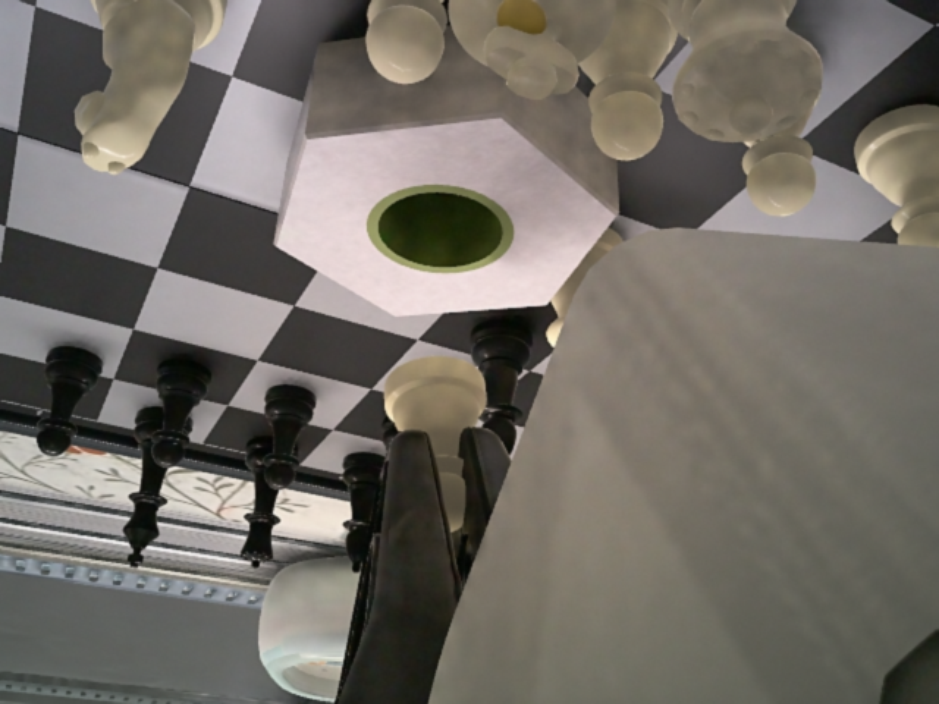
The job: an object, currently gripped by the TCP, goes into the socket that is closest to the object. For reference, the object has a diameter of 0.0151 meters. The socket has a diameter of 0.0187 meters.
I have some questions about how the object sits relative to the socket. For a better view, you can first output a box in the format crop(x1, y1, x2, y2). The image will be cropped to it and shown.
crop(190, 0, 710, 520)
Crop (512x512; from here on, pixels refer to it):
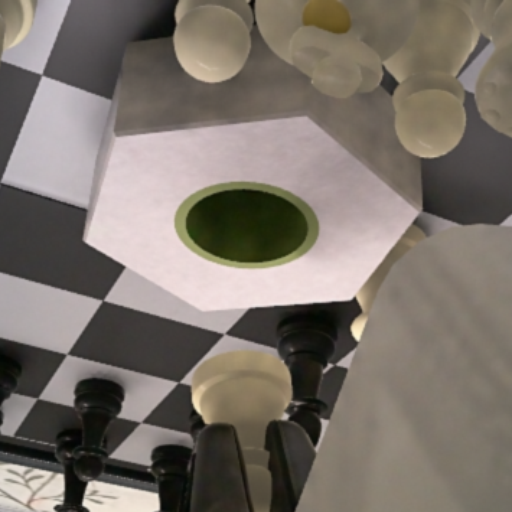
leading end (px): (240, 378)
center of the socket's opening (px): (246, 228)
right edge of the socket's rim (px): (308, 232)
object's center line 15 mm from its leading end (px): (247, 464)
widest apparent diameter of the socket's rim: 123 px
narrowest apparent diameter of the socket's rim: 73 px
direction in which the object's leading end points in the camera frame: [-0.08, -0.80, 0.60]
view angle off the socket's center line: 54°
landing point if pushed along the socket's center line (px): (247, 267)
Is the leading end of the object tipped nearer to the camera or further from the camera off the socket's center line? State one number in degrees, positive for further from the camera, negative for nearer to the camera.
+8
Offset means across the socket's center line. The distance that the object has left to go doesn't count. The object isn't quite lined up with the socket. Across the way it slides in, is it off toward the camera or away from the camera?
away
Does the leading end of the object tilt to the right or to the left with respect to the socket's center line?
left
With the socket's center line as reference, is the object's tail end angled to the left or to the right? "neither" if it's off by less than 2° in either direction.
right
